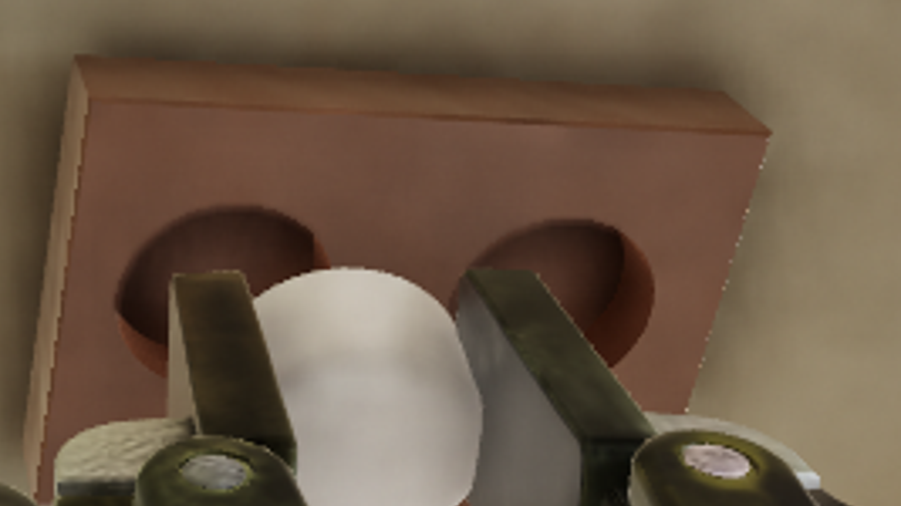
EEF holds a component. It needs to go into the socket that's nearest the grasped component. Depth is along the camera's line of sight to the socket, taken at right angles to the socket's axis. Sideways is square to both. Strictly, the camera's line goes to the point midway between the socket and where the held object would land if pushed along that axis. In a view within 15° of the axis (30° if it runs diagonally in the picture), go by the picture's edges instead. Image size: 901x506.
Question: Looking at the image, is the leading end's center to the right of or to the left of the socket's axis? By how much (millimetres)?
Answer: Right, 8.2 mm
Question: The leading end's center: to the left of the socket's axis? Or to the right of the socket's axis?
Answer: Right
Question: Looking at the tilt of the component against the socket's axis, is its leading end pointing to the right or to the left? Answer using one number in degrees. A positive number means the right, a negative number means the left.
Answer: 8
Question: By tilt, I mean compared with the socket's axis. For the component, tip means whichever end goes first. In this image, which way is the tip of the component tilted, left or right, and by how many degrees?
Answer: Right, 8 degrees
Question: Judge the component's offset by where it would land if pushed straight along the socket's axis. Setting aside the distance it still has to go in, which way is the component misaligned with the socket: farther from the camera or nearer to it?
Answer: Nearer
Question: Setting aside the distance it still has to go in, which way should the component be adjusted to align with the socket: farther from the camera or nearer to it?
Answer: Farther
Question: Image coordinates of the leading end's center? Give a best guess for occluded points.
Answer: [339, 365]
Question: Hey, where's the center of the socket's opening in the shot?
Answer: [225, 298]
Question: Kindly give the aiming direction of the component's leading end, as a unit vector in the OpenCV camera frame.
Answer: [0.01, -0.45, 0.89]
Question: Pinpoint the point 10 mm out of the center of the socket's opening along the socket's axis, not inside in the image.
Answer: [245, 344]
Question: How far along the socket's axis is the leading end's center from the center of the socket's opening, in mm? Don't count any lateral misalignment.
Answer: 28.0 mm
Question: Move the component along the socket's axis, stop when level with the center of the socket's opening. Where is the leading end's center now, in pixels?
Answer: [271, 231]
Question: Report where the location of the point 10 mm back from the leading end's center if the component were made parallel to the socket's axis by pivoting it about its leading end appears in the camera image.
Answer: [369, 422]
